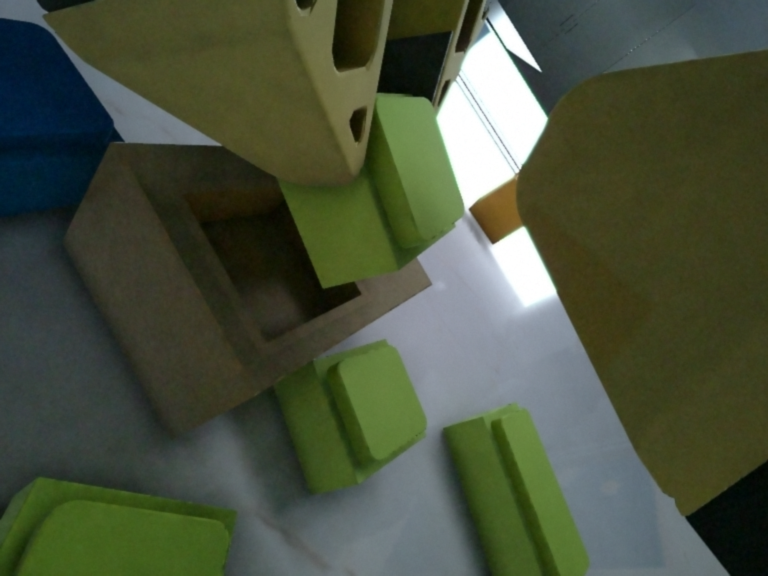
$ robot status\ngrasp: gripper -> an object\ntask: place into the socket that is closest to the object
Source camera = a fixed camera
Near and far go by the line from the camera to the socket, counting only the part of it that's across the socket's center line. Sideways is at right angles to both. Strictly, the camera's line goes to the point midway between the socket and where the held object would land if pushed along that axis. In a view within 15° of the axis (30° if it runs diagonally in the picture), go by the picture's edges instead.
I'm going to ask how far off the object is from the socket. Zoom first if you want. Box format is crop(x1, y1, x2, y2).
crop(100, 20, 560, 480)
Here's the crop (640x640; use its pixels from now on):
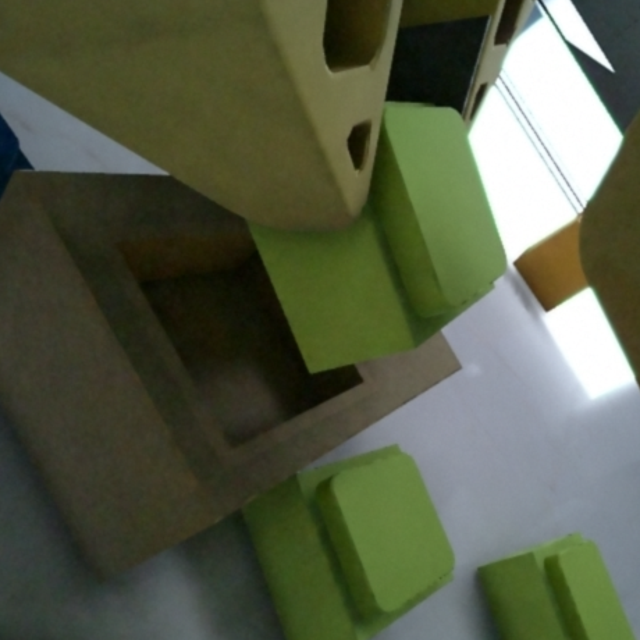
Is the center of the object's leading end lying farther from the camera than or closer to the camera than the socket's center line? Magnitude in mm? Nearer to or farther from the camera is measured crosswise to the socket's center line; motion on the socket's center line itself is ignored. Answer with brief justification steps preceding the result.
Leading end at [329, 250], socket at [257, 322]
Gap along the axis ≈ 11.1 mm
Pushed straight in, it lands at [289, 285]
Its miss has a component of 48.6 px farther from the camera
Scale that way ≈ 3.88 px/mm
Offset = 48.6 / 3.88 = 12.5 mm
=> Farther, 12.5 mm
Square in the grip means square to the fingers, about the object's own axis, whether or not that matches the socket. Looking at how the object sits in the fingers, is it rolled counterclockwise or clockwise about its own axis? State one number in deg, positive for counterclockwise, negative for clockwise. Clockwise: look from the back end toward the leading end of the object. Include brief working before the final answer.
Across its leading end, its midline runs from [292, 154] to [364, 339]
Square in the fingers, that would run from [283, 156] to [370, 334]
So it's rolled about 8° clockwise
=> -8
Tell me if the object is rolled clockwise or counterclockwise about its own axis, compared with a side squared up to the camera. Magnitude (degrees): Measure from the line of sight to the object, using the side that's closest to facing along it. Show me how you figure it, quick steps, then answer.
Across its leading end, its midline runs from [292, 154] to [364, 339]
Square to the camera, that would run from [290, 154] to [365, 339]
So it's rolled about 1° clockwise
=> Clockwise, 1°
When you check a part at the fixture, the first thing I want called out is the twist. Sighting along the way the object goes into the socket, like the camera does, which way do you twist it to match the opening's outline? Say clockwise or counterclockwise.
clockwise
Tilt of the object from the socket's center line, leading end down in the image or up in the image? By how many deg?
Up, 15°
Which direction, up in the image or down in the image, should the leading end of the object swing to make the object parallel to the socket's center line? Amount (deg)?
Down, 15°
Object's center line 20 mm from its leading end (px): [432, 209]
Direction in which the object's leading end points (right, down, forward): [-0.81, 0.17, 0.56]
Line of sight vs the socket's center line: 47°
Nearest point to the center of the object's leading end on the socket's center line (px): [299, 286]
